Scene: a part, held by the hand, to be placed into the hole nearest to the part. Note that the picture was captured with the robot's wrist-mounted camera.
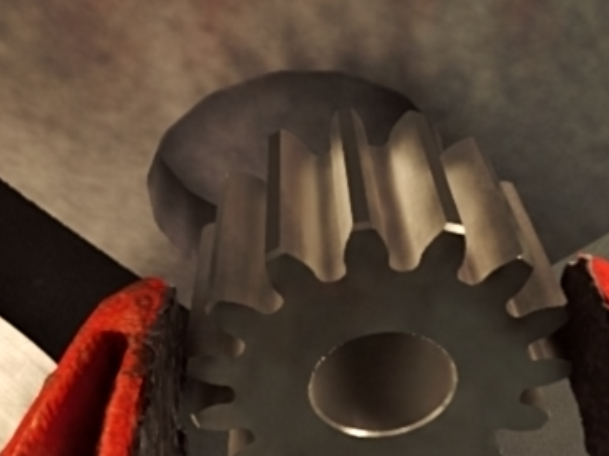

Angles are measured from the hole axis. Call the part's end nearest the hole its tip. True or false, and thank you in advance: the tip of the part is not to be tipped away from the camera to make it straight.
True

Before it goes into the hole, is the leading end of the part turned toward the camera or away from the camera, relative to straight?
away

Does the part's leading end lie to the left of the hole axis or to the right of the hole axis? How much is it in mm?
right, 8 mm

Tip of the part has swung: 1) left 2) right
2

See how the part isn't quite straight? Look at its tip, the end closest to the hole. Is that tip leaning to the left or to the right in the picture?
Right

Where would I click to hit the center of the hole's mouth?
(298, 191)

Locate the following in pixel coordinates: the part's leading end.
(363, 251)

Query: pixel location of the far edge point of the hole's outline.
(315, 285)

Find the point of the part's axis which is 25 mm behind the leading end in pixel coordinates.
(382, 384)

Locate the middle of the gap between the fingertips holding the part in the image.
(371, 318)

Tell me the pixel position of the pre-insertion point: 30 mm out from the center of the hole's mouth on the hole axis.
(319, 366)

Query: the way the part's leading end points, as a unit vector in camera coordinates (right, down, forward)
[-0.01, -0.39, 0.92]

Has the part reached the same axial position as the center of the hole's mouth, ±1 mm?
no

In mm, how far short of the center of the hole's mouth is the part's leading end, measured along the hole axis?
13 mm

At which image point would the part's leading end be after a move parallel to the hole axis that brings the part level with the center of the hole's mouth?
(351, 182)
